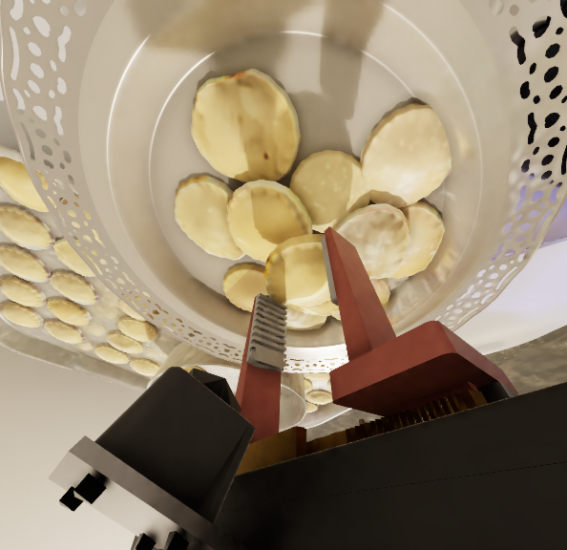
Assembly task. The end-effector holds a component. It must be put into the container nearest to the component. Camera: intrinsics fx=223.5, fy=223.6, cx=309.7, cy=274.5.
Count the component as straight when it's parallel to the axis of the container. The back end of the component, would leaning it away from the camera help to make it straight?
No

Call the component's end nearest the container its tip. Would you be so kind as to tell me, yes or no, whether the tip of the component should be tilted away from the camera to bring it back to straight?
Yes

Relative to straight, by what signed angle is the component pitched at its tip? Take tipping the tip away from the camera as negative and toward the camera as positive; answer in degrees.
+5°

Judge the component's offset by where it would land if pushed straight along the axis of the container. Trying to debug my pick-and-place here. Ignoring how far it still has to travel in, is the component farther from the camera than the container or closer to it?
Farther

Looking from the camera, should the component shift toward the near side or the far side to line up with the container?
Near side

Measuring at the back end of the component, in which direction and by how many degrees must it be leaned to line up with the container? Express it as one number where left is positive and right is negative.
+8°

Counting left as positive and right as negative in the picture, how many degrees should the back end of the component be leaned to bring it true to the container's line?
8°

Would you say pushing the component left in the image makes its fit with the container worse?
No
